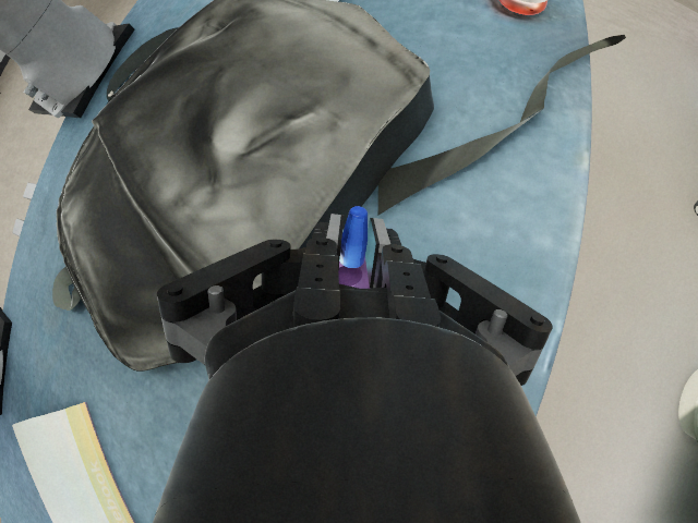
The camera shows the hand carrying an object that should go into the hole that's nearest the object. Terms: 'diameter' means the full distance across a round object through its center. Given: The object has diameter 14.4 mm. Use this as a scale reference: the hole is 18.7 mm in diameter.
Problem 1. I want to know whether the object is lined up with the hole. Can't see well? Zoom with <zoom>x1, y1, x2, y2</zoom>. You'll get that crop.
<zoom>300, 190, 430, 320</zoom>
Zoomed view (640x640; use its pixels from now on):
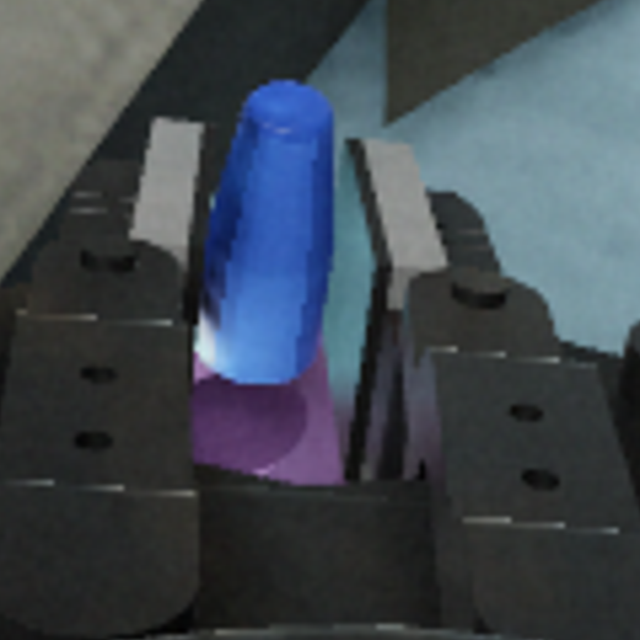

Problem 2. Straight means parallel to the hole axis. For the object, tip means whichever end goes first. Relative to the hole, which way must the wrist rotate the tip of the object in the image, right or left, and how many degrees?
Right, 14 degrees

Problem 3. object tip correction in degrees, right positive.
14

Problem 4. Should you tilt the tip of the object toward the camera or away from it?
toward

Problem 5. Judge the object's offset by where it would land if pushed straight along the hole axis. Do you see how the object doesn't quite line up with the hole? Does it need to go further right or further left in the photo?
It needs to go further left.

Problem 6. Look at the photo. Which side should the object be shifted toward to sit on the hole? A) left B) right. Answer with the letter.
A

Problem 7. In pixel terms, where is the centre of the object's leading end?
[255, 339]

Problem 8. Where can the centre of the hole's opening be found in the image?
[229, 422]

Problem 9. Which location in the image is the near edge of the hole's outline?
[240, 476]

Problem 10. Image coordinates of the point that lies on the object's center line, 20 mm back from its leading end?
[275, 206]

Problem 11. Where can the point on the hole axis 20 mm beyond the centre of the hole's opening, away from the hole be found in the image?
[199, 289]

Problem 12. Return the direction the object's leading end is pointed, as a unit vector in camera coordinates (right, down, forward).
[-0.10, 0.69, 0.72]

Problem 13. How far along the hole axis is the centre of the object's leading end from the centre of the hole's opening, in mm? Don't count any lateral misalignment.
12.7 mm

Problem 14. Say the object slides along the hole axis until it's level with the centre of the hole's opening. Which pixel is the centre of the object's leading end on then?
[272, 422]

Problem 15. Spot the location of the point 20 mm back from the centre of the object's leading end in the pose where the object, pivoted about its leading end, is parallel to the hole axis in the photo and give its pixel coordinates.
[225, 194]

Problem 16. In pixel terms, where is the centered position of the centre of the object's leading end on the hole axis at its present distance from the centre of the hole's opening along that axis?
[210, 340]

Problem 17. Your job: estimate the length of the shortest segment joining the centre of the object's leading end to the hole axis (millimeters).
5.1
